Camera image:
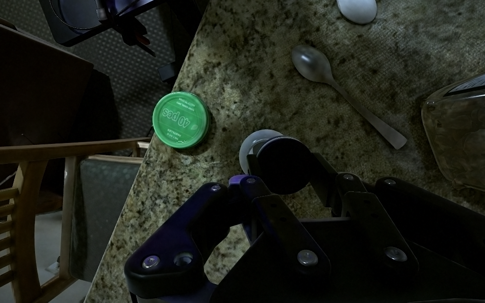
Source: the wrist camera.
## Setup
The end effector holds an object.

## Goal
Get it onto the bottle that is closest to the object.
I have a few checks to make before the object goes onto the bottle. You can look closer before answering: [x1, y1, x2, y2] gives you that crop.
[200, 100, 310, 210]
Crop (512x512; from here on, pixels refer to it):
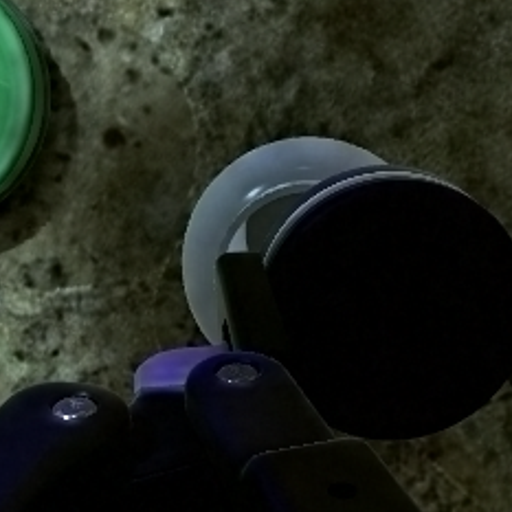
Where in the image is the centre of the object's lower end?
(378, 289)
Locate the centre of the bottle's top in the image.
(309, 279)
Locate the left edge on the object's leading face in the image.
(252, 292)
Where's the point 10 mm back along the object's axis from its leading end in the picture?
(392, 308)
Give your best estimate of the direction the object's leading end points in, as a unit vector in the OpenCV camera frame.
[-0.03, -0.23, 0.97]
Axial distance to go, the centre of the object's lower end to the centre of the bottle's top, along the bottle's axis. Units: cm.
Hard to tell when looking along the axis: roughly 1.00 to 3.00 cm. A side view would settle it.
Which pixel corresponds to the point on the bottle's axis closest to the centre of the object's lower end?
(311, 295)
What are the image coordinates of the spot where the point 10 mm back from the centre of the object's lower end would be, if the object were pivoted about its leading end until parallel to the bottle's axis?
(384, 298)
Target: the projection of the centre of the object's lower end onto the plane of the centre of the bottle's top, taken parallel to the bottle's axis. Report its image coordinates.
(369, 273)
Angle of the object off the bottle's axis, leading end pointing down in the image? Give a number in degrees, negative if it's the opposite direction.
-8.5
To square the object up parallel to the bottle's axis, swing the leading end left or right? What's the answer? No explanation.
Right
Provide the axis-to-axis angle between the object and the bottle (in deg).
11.0 degrees
